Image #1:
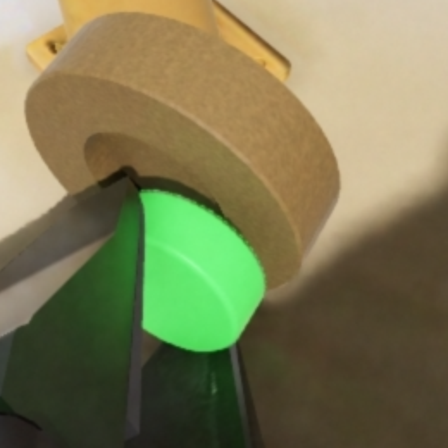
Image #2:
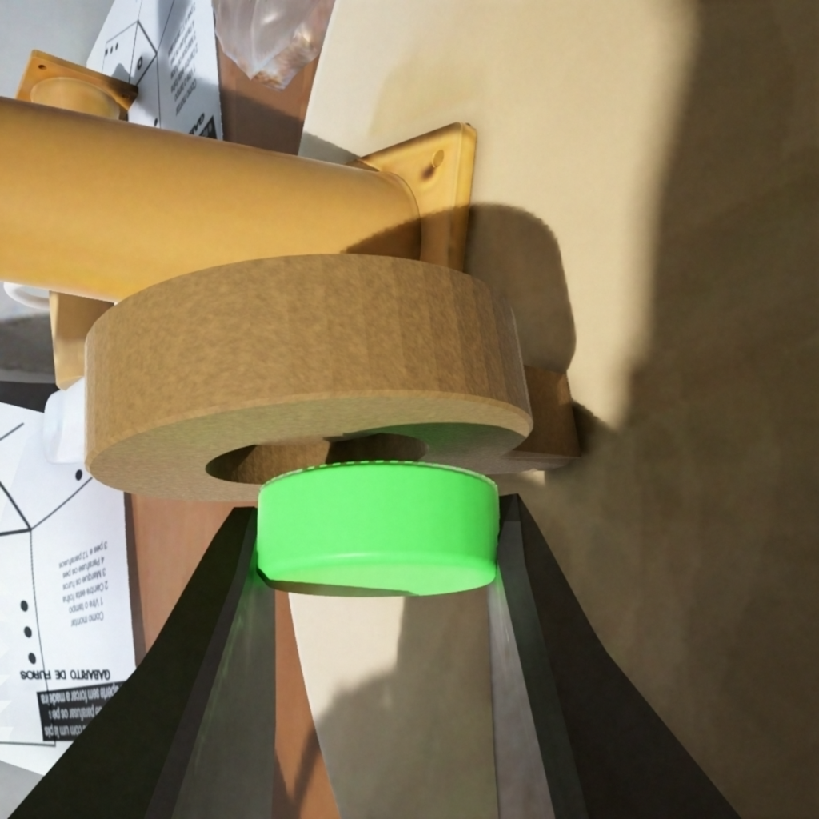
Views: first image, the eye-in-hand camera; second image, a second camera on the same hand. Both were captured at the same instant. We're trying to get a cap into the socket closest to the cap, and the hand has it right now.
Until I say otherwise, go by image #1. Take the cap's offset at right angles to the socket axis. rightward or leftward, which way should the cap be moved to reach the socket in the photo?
leftward

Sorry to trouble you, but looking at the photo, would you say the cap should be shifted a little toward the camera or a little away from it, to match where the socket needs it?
away

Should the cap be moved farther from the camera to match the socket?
Yes

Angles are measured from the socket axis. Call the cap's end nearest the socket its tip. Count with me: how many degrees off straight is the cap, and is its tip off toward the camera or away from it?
8 degrees, away from the camera.

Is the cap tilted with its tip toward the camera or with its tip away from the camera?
It's tilted 8° with its tip away from the camera.

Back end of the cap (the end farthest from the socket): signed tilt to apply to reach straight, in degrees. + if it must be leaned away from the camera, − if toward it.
8°
